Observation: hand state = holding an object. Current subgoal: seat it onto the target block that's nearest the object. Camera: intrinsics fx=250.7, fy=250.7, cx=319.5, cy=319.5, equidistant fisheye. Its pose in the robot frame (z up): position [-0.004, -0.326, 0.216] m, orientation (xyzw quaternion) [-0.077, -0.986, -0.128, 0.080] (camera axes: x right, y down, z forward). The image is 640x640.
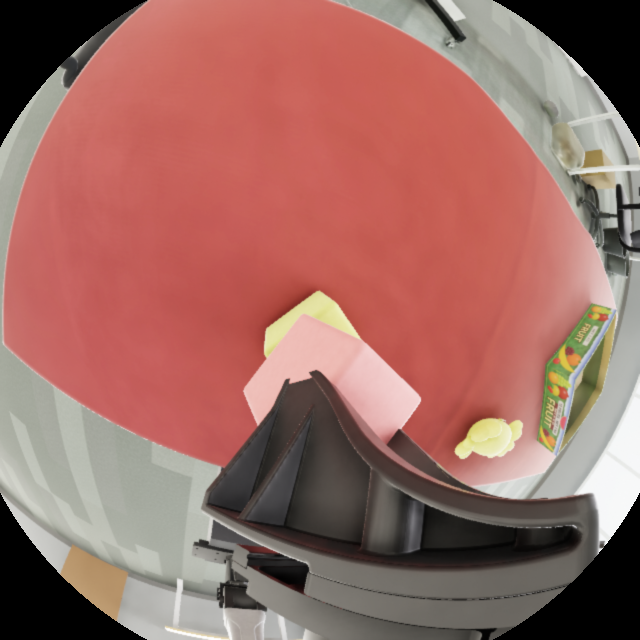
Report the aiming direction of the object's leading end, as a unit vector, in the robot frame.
[0.28, -0.03, -0.96]
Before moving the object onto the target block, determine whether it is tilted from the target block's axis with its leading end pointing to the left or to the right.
left
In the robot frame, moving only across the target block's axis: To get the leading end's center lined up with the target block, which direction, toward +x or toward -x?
-x
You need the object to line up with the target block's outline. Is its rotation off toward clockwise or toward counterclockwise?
It's off toward counterclockwise.
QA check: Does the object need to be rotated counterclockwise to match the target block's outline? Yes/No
No
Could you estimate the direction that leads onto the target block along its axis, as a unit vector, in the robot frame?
[0.00, 0.00, -1.00]
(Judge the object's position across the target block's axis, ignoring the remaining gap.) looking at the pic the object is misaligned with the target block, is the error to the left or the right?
to the left
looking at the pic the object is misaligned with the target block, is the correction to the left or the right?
to the right
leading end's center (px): (306, 375)
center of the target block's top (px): (324, 360)
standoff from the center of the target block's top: 12.3 mm
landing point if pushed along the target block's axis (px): (304, 368)
